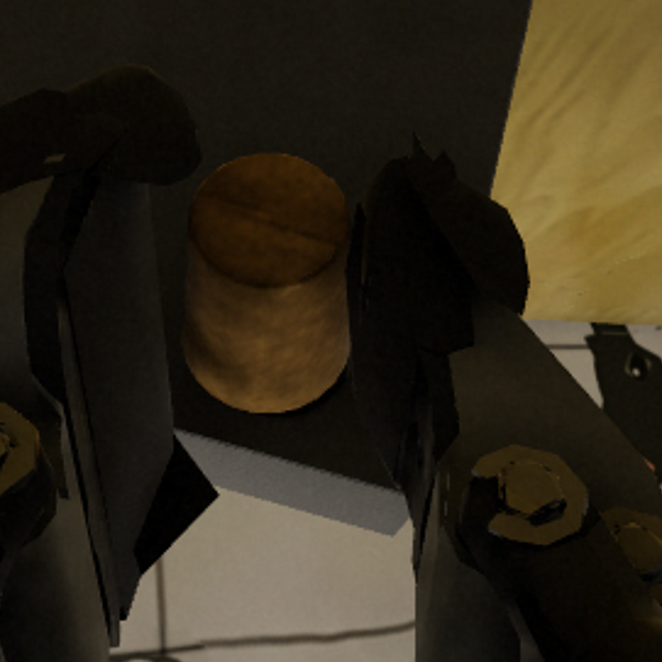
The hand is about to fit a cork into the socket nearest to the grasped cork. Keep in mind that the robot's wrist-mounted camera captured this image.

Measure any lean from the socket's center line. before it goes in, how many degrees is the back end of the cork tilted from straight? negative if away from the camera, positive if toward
-7°

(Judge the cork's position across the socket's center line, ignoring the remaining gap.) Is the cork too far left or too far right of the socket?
left

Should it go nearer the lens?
No
